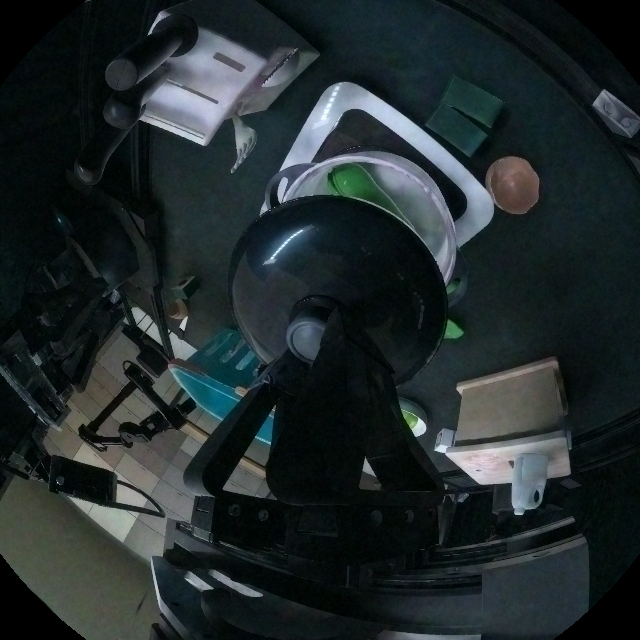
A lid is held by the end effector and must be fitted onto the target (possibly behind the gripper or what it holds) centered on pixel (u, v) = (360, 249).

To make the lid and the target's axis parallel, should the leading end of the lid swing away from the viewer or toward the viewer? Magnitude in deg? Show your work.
Leading end at (330,310)
30 mm back along its center line: (312,345)
If it were straight, that would be at (306,354)
The difference has a component of 9.2 px toward the viewer
At about 1.22 px/mm, that's 9.2 / 1.22 = 7.5 mm
Its rear end leans asin(7.5 / 30) = 14° that way, so its leading end points away from the viewer
Answer: Toward, 14°
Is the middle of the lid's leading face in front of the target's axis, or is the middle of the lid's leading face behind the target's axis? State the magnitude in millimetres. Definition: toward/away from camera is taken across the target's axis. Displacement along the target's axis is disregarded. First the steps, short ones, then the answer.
Leading end at (330,310), target at (360,249)
Gap along the axis ≈ 47.9 mm
Pushed straight on, it lands at (357,260)
Its miss has a component of 11.8 px away from the viewer
Scale that way ≈ 1.29 px/mm
Offset = 11.8 / 1.29 = 9.1 mm
Answer: Behind, 9.1 mm
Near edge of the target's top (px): (404,168)
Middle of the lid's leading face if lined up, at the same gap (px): (333,297)
